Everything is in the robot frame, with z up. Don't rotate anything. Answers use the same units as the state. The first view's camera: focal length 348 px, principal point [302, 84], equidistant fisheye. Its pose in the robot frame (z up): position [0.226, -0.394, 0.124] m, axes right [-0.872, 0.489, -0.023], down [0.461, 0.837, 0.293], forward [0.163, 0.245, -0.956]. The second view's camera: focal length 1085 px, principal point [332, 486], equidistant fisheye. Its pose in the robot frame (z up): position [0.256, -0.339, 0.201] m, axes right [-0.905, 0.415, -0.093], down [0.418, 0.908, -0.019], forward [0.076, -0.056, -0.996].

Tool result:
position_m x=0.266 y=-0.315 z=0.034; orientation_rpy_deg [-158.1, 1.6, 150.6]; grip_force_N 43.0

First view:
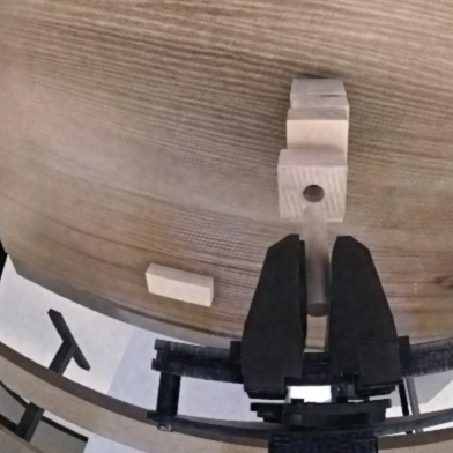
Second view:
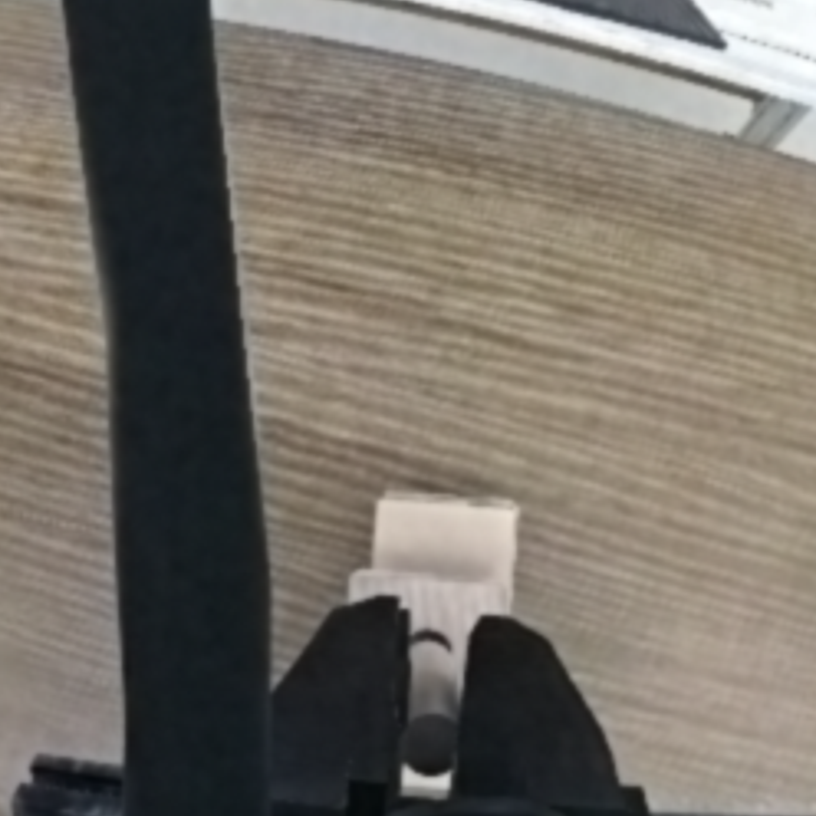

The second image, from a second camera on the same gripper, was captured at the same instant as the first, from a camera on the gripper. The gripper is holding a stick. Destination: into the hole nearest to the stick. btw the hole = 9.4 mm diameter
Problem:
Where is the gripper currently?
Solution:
x=0.266 y=-0.315 z=0.034
